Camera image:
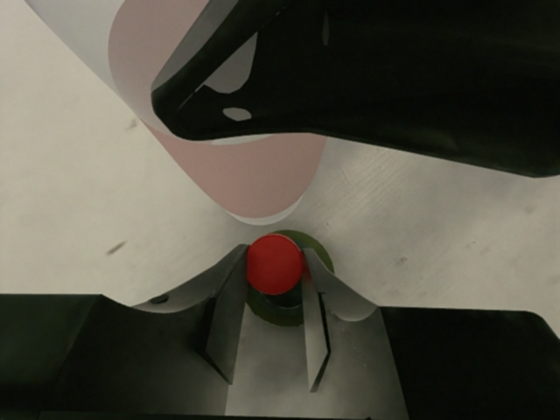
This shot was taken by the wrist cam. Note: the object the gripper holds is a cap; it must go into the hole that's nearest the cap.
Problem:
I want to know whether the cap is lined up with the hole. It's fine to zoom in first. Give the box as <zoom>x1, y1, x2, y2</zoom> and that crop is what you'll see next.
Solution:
<zoom>180, 180, 340, 340</zoom>
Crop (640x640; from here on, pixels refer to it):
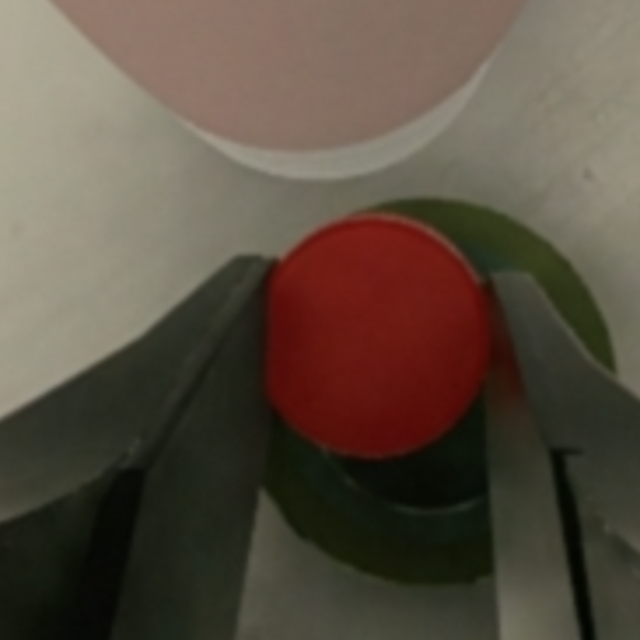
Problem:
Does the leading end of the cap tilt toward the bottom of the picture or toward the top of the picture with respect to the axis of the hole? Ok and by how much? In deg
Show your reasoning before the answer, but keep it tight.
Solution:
Leading end at [374, 326]
10 mm back along its center line: [371, 336]
If it were straight, that would be at [371, 320]
The difference has a component of 15.7 px toward the bottom of the picture
At about 7.79 px/mm, that's 15.7 / 7.79 = 2.0 mm
Its top leans asin(2.0 / 10) = 12° that way, so its leading end points toward the top of the picture
Final answer: 12° up
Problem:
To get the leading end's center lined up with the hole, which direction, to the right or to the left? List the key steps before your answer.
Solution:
Leading end at [374, 326], hole at [427, 384]
Gap along the axis ≈ 4.2 mm
Pushed straight in, it lands at [376, 328]
Its miss has a component of 50.9 px to the left
Scale that way ≈ 7.04 px/mm
Offset = 50.9 / 7.04 = 7.2 mm
Final answer: Right
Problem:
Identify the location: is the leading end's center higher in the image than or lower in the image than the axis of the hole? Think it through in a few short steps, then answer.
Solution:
Leading end at [374, 326], hole at [427, 384]
Gap along the axis ≈ 4.2 mm
Pushed straight in, it lands at [376, 328]
Its miss has a component of 56.4 px toward the top of the picture
Scale that way ≈ 7.2 px/mm
Offset = 56.4 / 7.2 = 7.8 mm
Final answer: Higher
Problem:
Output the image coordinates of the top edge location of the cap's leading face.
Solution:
[374, 213]
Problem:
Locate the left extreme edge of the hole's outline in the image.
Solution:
[305, 384]
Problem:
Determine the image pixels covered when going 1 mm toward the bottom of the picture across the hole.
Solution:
7.3
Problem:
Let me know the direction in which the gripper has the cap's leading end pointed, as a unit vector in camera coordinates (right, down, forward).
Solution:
[0.03, 0.05, 1.00]
